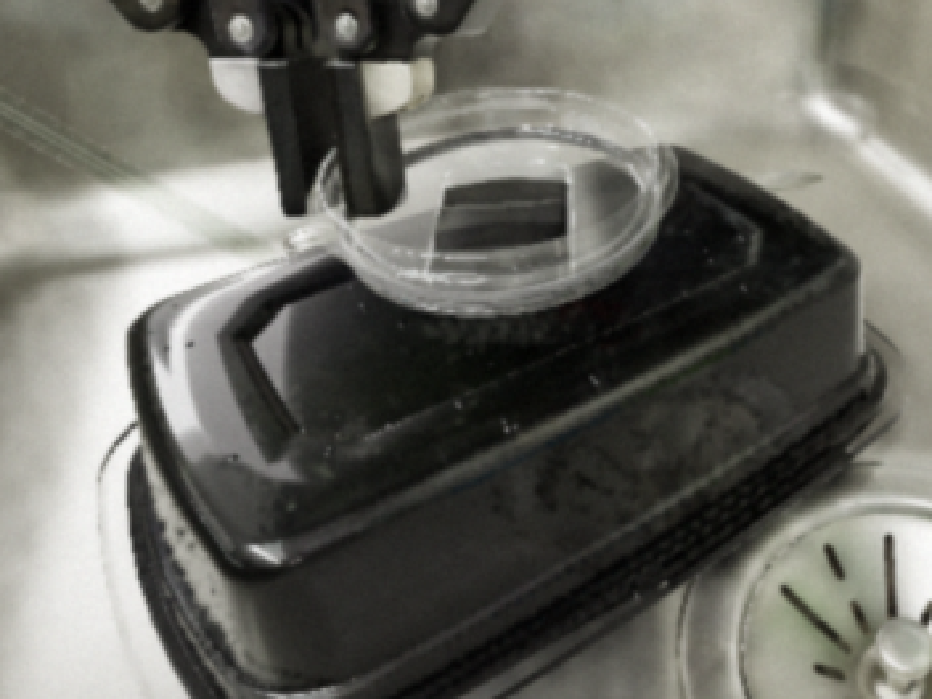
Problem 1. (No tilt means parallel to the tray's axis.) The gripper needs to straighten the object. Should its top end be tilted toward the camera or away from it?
away

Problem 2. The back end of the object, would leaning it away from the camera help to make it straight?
Yes

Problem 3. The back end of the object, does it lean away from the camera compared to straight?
No

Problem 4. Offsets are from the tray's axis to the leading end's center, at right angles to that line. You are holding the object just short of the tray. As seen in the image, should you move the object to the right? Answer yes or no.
Yes

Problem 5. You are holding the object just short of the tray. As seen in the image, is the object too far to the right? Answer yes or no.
No
